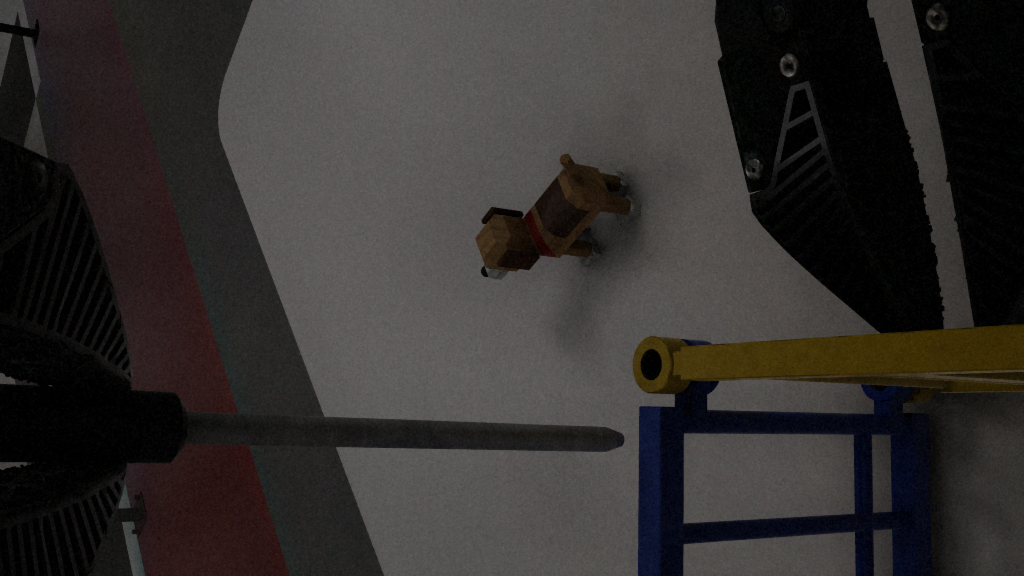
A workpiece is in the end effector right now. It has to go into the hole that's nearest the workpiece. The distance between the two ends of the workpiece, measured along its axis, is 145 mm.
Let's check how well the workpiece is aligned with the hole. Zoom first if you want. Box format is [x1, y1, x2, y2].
[470, 256, 790, 576]
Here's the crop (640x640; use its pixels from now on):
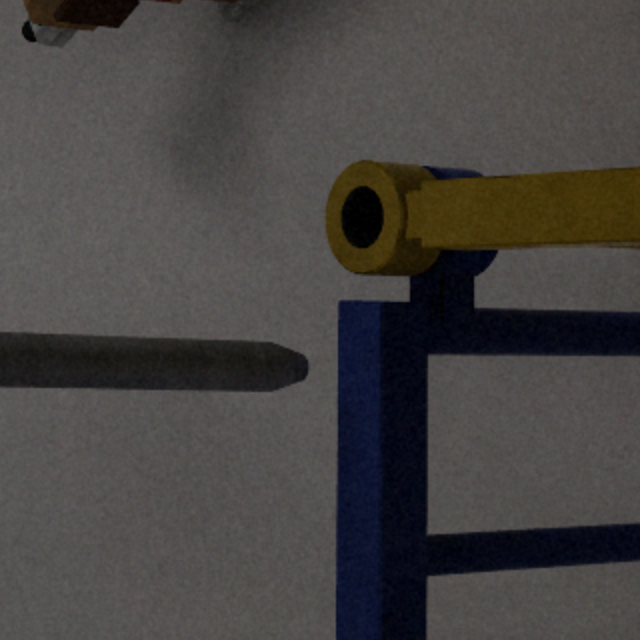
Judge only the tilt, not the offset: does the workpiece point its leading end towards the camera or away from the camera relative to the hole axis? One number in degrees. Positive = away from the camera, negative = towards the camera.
+2
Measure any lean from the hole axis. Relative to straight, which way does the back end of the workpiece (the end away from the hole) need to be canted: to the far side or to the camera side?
Far side
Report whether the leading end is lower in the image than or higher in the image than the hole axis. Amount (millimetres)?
18.4 mm lower
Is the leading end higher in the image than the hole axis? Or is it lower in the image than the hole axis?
lower
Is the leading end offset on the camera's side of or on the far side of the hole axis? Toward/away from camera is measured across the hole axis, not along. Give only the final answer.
far side
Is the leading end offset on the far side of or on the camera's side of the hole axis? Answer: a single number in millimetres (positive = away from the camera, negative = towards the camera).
+3.9
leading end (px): (299, 367)
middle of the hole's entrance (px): (361, 217)
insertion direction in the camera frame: [0.81, 0.08, 0.58]
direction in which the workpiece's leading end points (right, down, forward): [0.80, 0.10, 0.60]
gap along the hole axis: 6.2 mm
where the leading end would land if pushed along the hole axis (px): (337, 367)
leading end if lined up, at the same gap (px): (323, 215)
